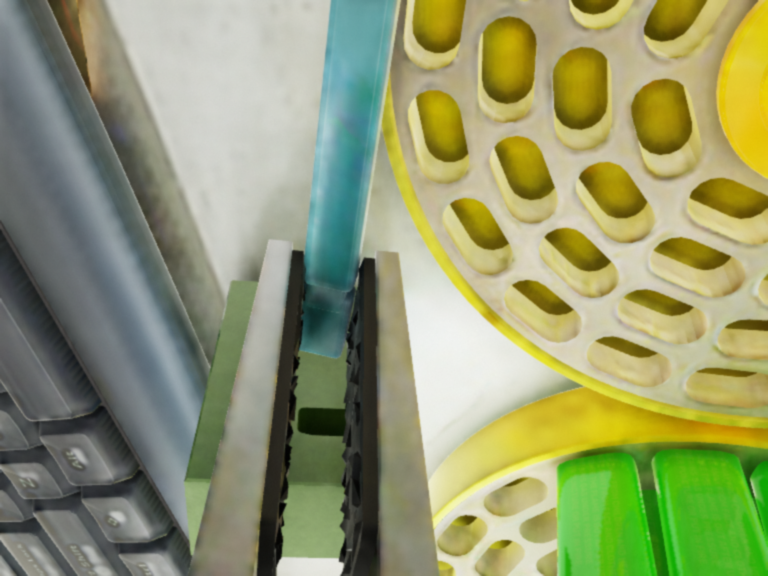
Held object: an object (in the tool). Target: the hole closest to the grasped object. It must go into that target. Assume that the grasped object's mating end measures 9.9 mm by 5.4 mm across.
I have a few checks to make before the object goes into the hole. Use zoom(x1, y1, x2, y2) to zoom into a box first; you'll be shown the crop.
zoom(160, 140, 520, 500)
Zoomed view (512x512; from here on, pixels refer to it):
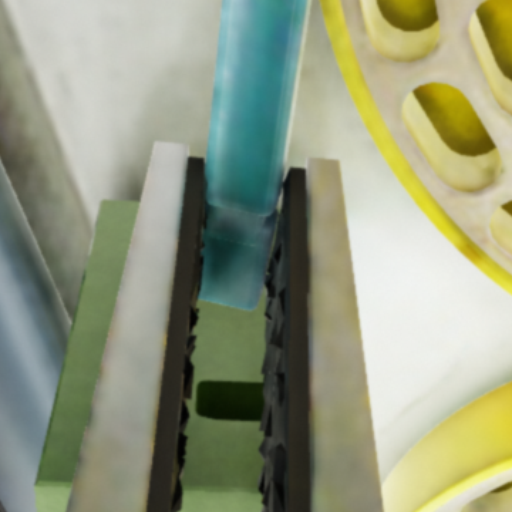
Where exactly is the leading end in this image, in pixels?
(224, 295)
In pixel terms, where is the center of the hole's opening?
(238, 400)
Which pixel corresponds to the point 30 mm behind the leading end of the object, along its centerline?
(251, 93)
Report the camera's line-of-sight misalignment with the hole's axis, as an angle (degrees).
45 degrees
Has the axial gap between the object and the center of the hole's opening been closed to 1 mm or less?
no
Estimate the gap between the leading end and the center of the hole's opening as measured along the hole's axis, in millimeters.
19 mm
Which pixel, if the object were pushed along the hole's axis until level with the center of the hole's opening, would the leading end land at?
(218, 400)
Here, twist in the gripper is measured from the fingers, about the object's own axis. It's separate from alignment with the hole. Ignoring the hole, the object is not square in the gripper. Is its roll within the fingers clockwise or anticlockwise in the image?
Clockwise
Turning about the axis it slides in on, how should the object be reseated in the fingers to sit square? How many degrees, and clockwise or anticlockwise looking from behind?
12 degrees anticlockwise
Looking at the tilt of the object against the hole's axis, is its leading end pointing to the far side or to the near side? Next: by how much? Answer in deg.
near side, 1 degree
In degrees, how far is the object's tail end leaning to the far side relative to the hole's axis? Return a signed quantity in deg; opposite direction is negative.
1
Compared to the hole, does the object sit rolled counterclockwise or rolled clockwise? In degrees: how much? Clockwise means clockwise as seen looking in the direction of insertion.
clockwise, 13 degrees
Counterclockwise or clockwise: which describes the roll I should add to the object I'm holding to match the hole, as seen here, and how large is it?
Counterclockwise, 13°.
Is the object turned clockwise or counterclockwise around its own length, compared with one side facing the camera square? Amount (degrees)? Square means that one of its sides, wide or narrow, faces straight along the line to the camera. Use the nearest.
clockwise, 10 degrees
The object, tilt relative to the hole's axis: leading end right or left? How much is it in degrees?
left, 4 degrees
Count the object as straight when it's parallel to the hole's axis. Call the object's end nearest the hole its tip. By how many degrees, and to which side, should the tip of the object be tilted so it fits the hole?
4° to the right
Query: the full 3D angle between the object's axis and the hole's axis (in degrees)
4 degrees
